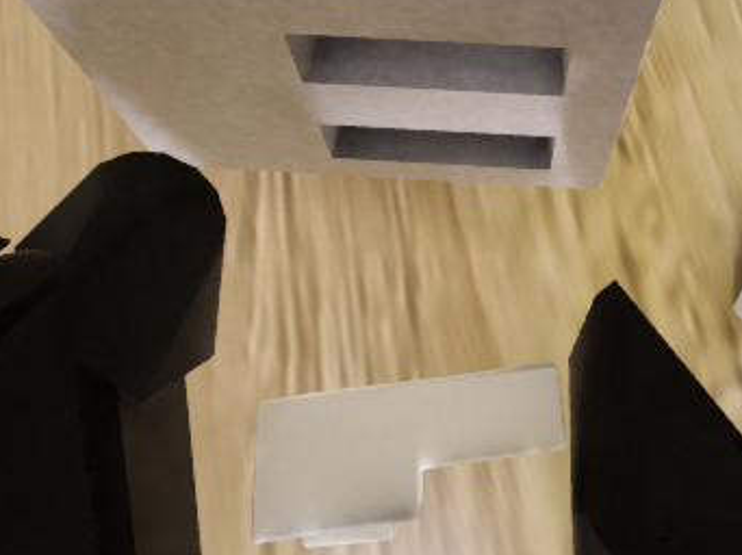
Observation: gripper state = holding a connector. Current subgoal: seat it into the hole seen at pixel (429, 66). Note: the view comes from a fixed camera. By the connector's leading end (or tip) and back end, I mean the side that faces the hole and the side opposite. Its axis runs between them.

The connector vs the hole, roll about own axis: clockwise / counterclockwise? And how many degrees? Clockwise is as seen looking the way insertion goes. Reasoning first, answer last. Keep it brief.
Across its leading end, its midline runs from (268, 399) to (552, 362)
Matched to the hole, that would run from (269, 399) to (552, 362)
So it's rolled about 1° clockwise
=> clockwise, 1°

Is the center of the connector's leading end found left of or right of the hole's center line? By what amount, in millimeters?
right, 1.7 mm

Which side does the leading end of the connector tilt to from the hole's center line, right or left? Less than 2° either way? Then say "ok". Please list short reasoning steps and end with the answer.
Leading end at (412, 380)
10 mm back along its center line: (418, 524)
If it were straight, that would be at (397, 526)
The difference has a component of 21.0 px right
At about 12.07 px/mm, that's 21.0 / 12.07 = 1.7 mm
Its back end leans asin(1.7 / 10) = 10° that way, so its leading end points left
=> left

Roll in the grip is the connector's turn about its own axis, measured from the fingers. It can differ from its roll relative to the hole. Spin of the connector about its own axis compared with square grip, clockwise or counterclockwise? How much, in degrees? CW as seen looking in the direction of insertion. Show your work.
Across its leading end, its midline runs from (268, 399) to (552, 362)
Square in the fingers, that would run from (269, 399) to (552, 362)
So it's rolled about 1° clockwise
=> clockwise, 1°

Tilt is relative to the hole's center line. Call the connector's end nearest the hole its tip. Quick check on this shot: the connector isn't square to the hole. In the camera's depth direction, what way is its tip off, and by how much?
Toward the camera, 8°

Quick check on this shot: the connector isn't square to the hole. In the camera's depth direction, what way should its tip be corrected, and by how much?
Away from the camera, 8°

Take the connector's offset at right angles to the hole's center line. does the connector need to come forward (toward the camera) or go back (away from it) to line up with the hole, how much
forward, 15.2 mm

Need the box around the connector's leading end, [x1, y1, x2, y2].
[256, 361, 557, 402]

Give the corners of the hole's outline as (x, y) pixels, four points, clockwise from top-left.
(283, 33), (571, 48), (563, 96), (302, 82)

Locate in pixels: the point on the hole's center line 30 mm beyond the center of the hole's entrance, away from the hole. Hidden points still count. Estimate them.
(381, 459)

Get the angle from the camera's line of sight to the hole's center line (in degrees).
63°

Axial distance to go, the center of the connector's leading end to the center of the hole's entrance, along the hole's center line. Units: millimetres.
23.3 mm

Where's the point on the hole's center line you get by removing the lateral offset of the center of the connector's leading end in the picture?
(395, 346)

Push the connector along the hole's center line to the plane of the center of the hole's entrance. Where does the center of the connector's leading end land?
(439, 131)
